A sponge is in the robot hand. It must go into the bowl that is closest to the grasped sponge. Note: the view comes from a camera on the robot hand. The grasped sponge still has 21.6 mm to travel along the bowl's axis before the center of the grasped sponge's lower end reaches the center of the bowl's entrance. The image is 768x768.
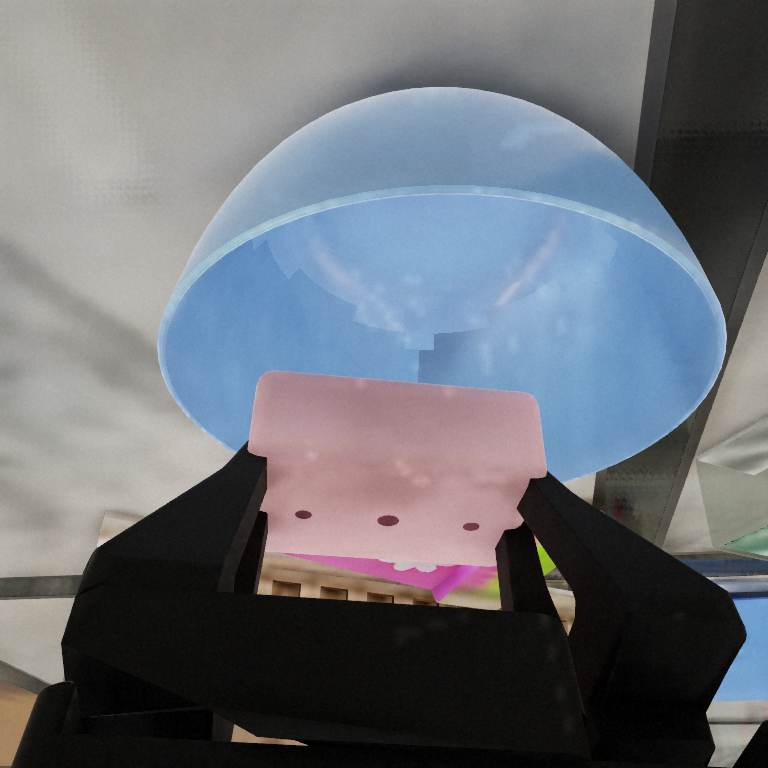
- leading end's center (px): (389, 431)
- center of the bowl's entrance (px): (436, 387)
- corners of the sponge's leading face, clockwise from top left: (262, 364), (536, 388), (493, 486), (261, 468)
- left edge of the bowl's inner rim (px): (172, 388)
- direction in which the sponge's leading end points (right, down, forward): [0.01, -0.79, 0.62]
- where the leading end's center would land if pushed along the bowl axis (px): (390, 357)
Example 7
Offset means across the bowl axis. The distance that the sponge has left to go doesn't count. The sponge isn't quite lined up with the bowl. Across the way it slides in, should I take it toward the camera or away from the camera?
away
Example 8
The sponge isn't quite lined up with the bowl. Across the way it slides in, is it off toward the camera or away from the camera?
toward
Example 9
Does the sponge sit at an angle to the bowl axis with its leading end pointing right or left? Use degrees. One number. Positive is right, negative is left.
0
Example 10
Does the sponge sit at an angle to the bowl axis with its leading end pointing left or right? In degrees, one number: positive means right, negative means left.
0
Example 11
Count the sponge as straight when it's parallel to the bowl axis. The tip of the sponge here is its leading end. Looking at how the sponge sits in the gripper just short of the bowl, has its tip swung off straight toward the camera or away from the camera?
Its tip has swung 6° away from the camera.
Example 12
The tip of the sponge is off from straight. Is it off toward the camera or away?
away
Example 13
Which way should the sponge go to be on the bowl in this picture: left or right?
right
